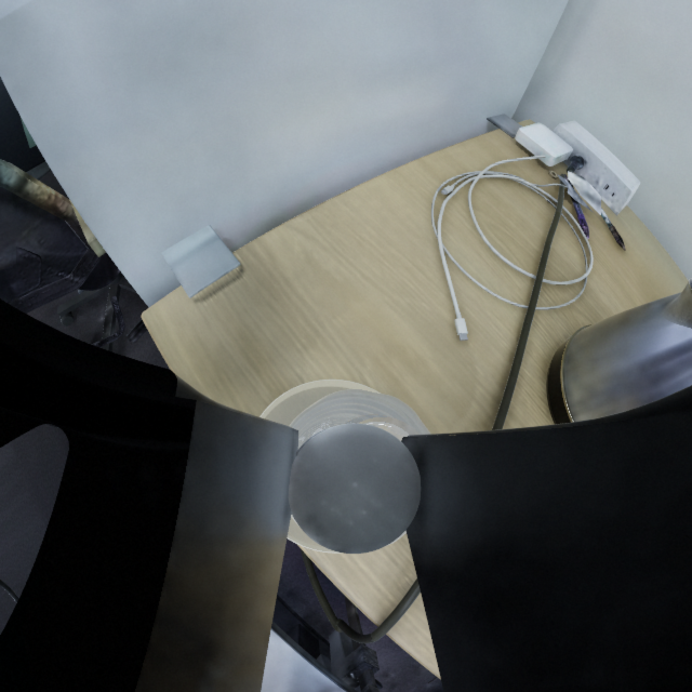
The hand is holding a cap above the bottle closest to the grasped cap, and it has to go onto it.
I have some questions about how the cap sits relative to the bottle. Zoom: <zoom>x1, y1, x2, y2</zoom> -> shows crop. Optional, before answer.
<zoom>160, 370, 460, 670</zoom>
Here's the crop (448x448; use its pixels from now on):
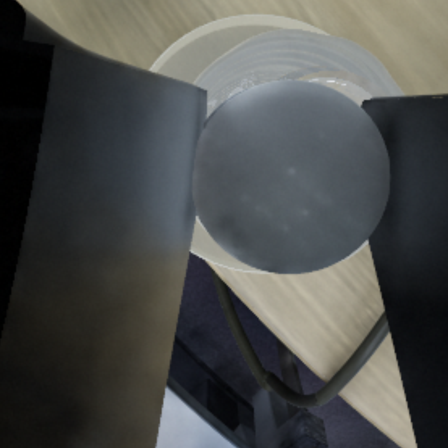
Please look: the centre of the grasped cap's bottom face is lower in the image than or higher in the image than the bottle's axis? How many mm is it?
5.3 mm lower
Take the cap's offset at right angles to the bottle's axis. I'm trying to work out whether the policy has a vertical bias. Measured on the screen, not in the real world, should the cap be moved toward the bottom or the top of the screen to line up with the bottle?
Top
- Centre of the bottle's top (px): [334, 141]
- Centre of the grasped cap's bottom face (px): [284, 174]
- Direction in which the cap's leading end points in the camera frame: [-0.09, 0.36, 0.93]
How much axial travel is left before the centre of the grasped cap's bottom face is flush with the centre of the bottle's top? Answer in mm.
Hard to tell from nearly end-on: probably 2 to 13 mm. A side view would help.
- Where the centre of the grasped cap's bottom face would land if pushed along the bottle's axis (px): [278, 173]
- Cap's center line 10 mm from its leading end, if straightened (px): [292, 177]
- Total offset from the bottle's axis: 10.9 mm
